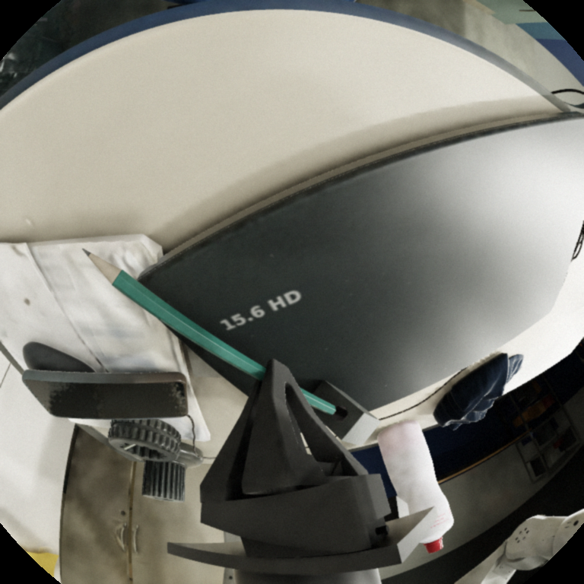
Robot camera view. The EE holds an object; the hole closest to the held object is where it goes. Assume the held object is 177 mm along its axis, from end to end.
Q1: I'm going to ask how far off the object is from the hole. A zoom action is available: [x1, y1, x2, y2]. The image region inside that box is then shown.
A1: [260, 370, 360, 470]
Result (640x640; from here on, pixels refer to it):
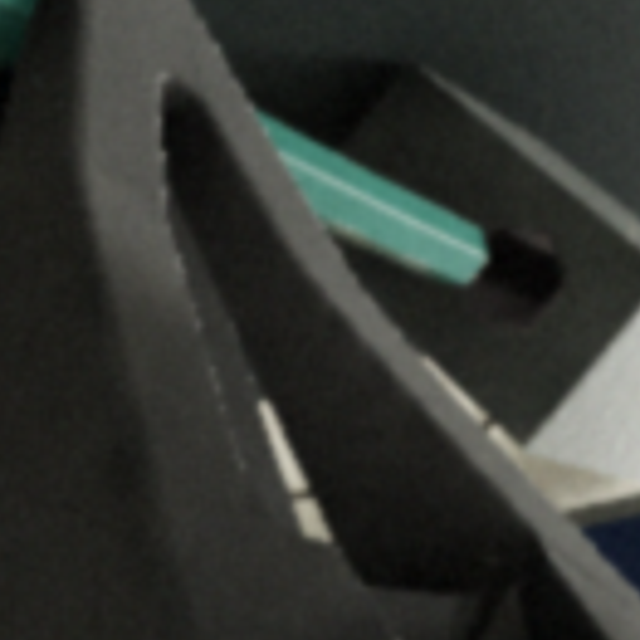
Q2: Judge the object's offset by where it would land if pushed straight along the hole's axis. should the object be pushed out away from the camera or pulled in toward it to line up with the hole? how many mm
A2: pulled in toward the camera, 1.9 mm
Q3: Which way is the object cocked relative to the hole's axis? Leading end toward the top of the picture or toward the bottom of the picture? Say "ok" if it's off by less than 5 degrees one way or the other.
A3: ok
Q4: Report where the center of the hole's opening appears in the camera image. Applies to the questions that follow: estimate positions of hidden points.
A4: (513,277)
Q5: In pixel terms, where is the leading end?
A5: (463,256)
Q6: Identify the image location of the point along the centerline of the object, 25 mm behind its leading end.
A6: (341,197)
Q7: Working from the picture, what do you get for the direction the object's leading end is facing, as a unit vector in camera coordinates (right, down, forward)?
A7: [0.60, 0.57, 0.56]
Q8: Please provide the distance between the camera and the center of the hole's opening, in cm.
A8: 19.9 cm
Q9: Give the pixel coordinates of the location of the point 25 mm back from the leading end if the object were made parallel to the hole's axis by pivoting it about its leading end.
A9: (341,198)
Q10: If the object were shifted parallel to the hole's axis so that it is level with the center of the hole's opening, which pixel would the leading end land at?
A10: (500,274)
